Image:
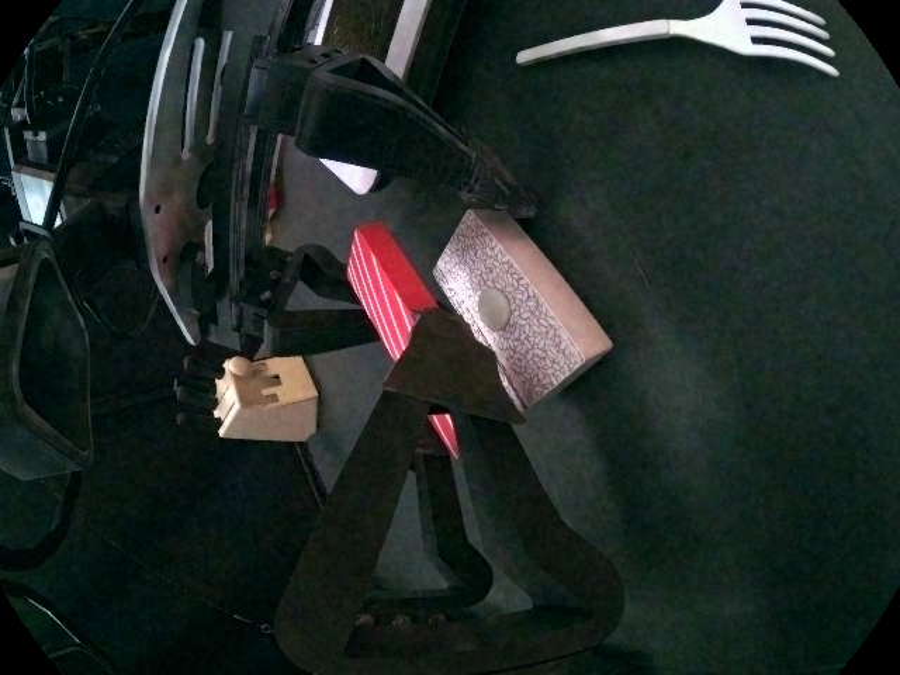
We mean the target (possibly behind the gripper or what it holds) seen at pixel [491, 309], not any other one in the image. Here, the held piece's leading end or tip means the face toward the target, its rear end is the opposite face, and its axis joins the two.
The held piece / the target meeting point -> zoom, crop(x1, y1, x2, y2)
crop(280, 200, 610, 530)
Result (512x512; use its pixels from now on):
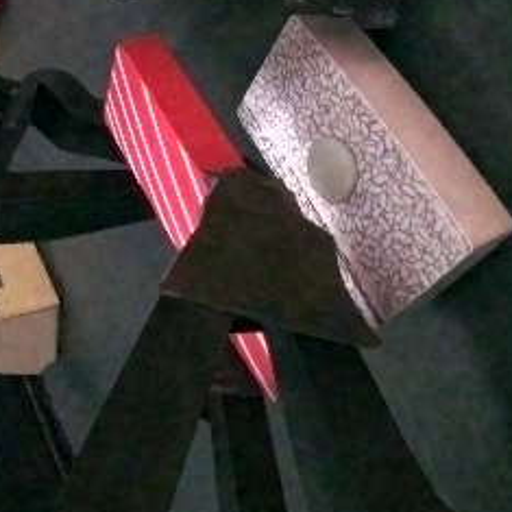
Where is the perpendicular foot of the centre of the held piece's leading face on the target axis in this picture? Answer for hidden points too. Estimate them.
(234, 190)
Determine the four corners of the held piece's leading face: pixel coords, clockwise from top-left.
(157, 30), (366, 340), (307, 380), (138, 107)
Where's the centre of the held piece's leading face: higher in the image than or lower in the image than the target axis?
lower
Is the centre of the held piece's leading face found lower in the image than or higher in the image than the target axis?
lower
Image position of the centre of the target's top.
(327, 170)
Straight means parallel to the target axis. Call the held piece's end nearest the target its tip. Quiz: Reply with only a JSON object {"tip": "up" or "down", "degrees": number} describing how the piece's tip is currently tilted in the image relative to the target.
{"tip": "up", "degrees": 7}
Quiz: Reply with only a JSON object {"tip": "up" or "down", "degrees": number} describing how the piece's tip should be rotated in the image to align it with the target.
{"tip": "down", "degrees": 7}
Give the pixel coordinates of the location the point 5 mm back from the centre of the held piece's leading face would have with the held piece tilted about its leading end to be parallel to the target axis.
(208, 205)
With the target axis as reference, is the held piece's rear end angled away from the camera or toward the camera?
away
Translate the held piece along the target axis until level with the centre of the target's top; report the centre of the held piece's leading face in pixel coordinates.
(322, 180)
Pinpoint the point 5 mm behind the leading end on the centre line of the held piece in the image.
(208, 208)
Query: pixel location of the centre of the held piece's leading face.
(229, 201)
